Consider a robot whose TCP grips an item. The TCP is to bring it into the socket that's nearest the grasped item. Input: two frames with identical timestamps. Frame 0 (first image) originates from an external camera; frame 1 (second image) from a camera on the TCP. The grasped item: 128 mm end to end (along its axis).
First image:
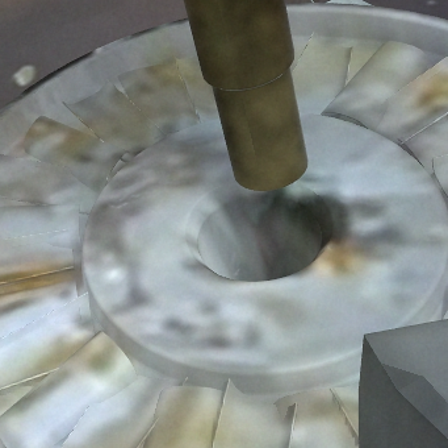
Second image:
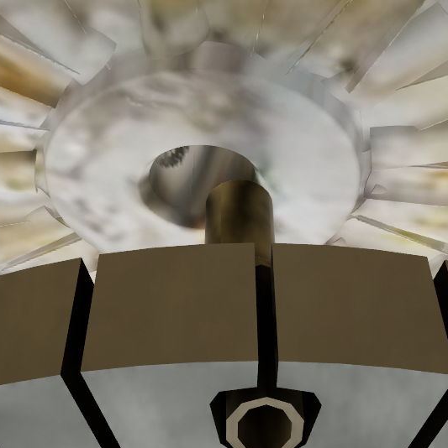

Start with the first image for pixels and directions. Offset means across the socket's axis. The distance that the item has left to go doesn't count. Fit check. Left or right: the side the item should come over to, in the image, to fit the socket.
Left
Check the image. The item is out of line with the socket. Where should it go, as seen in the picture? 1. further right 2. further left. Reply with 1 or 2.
2
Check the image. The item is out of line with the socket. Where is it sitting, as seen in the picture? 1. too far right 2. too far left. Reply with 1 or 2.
1
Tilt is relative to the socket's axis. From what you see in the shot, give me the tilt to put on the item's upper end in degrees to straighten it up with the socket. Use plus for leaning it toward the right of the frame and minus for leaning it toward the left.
5.9°
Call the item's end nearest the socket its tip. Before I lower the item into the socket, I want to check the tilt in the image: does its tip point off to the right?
Yes
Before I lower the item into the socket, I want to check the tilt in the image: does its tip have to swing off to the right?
No
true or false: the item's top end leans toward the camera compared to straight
false
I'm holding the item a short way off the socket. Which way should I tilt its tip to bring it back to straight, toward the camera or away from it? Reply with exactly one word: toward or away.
away
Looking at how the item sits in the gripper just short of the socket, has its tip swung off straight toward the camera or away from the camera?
Its tip has swung 7.1° toward the camera.
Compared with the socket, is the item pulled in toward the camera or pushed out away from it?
Pushed out
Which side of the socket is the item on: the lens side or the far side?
the far side
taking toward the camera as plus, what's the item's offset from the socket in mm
-7.5 mm
